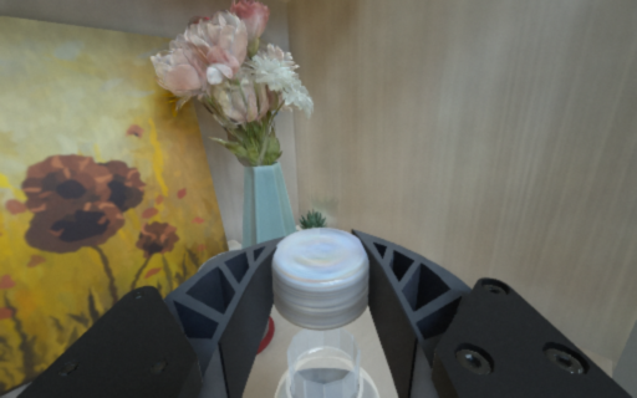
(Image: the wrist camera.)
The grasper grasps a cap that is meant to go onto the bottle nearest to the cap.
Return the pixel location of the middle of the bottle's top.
(323, 350)
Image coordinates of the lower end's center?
(321, 290)
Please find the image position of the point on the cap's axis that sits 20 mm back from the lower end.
(320, 251)
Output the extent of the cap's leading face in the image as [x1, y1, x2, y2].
[272, 261, 370, 331]
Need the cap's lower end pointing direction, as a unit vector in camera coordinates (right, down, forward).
[0.02, 0.92, 0.39]
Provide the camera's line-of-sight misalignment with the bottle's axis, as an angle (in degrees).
41.1 deg
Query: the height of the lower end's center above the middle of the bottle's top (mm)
36.8 mm
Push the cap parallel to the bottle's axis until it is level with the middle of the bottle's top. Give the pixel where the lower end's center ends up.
(323, 355)
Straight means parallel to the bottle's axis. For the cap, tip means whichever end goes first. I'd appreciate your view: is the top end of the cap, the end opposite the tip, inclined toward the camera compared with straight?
Yes
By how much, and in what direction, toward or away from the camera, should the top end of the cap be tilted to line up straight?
4.0° away from the camera
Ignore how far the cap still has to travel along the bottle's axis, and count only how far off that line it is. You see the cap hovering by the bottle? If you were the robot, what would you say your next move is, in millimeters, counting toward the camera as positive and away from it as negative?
-2.7 mm
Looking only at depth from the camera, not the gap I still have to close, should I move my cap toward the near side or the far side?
Toward the far side.
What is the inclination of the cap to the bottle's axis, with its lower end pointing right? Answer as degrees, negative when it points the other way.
-0.7
